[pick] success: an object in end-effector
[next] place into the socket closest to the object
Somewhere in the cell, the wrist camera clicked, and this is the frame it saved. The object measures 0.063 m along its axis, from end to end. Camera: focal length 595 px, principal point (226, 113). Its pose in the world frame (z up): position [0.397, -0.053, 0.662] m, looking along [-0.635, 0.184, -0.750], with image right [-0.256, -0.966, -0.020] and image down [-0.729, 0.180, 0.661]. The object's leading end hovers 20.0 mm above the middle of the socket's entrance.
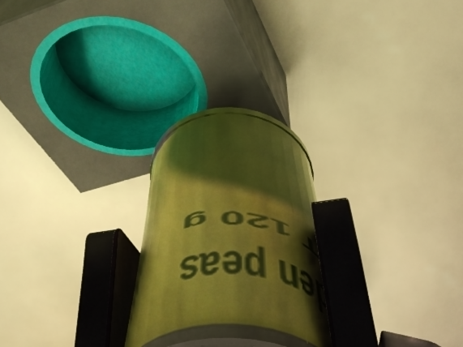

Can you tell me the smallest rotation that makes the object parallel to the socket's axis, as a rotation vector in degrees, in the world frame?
[-2, -6, 0]
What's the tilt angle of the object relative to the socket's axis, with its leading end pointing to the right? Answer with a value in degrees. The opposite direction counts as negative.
1
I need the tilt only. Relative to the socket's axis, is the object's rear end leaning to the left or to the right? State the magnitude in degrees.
Left, 1 degree
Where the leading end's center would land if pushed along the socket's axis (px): (232, 124)
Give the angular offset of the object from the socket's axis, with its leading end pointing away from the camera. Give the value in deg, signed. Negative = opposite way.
6
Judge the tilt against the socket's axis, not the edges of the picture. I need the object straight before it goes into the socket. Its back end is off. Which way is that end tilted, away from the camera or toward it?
Toward the camera.
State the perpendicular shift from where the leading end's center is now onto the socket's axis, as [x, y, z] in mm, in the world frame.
[18.6, 27.0, 0.0]
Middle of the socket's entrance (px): (120, 92)
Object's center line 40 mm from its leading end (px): (229, 303)
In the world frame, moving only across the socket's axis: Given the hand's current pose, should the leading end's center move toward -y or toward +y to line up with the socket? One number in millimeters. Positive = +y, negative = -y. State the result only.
27.0
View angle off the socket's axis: 41 degrees
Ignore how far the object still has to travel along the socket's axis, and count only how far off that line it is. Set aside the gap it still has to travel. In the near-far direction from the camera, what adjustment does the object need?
Move it nearer the camera.
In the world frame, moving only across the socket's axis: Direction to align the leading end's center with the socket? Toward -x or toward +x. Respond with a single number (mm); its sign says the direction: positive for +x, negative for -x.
18.6
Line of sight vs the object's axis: 41 degrees
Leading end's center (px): (231, 175)
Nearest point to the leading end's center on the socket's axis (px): (108, 143)
